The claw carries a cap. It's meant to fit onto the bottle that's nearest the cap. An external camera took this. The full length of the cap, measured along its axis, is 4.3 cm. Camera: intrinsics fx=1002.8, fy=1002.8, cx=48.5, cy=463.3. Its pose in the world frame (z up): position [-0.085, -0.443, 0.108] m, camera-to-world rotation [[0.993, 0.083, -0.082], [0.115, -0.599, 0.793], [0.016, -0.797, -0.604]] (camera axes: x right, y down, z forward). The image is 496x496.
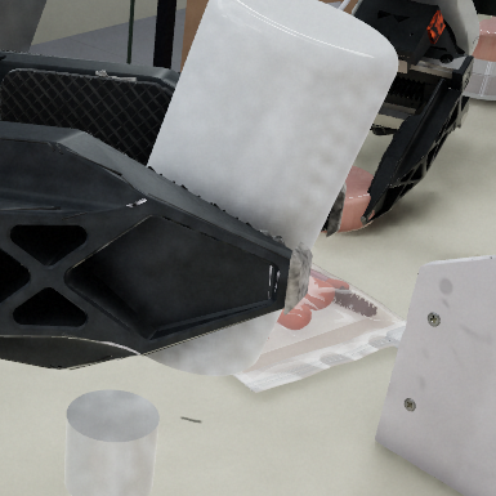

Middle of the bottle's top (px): [113, 410]
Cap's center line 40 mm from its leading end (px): [301, 39]
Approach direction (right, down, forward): [-0.02, 0.80, 0.60]
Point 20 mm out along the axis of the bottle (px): [120, 293]
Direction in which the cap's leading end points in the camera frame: [-0.27, 0.73, 0.62]
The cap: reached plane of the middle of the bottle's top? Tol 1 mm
No
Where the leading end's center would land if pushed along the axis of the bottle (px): [167, 426]
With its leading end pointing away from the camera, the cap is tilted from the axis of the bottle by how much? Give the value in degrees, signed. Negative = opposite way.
1
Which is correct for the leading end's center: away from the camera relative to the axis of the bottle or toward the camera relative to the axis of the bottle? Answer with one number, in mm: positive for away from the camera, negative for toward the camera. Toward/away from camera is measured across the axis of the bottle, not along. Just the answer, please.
-3.2
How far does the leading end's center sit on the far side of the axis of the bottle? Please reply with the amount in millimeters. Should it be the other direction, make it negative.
-3.2
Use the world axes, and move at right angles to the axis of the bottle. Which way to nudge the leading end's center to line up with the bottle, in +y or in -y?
+y
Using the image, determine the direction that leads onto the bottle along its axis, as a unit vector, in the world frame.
[0.00, 0.00, -1.00]
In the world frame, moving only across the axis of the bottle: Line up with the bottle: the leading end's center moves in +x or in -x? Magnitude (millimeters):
-x, 8.5 mm
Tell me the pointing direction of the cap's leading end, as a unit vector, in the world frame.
[-0.26, 0.03, -0.97]
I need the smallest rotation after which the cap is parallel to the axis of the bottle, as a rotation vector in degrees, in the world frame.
[-1, -15, 0]
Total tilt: 15 degrees
